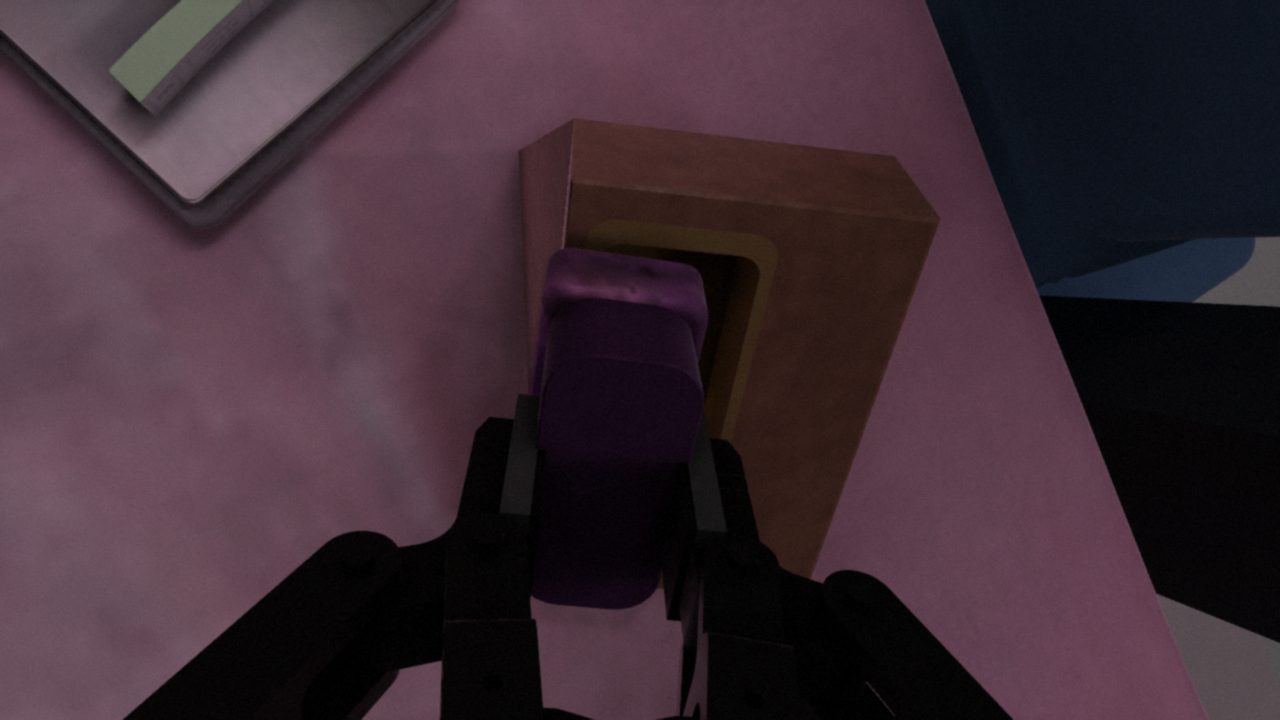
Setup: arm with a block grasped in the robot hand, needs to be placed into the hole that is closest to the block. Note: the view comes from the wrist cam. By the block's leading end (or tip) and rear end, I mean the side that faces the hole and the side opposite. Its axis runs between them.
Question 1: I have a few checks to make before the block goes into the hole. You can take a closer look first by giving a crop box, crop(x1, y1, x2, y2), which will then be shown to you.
crop(390, 100, 940, 650)
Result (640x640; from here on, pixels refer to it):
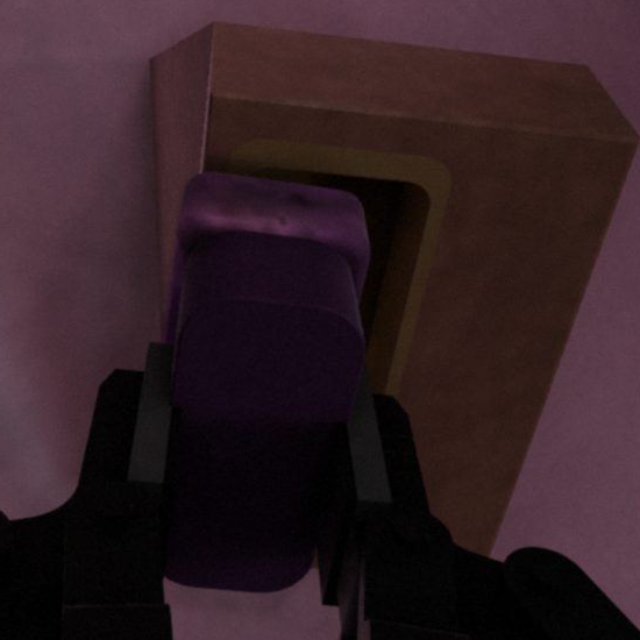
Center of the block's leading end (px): [250, 325]
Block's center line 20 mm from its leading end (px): [252, 386]
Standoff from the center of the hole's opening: 9.2 mm
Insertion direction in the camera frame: [-0.04, -0.57, 0.82]
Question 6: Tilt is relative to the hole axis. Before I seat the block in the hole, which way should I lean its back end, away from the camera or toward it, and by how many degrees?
Away from the camera, by 3 degrees.
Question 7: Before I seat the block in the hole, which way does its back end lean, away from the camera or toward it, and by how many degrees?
Toward the camera, by 3 degrees.
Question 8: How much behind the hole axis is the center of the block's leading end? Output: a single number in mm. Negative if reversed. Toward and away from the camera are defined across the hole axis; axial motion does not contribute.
-6.2
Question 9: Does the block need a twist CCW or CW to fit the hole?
It needs a 2° twist CCW.
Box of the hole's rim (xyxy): [211, 164, 435, 445]
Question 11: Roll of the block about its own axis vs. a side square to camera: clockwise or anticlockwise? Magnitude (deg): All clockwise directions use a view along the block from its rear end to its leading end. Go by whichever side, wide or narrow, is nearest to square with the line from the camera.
10 degrees clockwise
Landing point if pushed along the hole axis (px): [250, 298]
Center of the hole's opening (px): [314, 319]
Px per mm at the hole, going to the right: 4.9
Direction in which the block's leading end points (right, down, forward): [-0.05, -0.52, 0.85]
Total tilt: 3 degrees
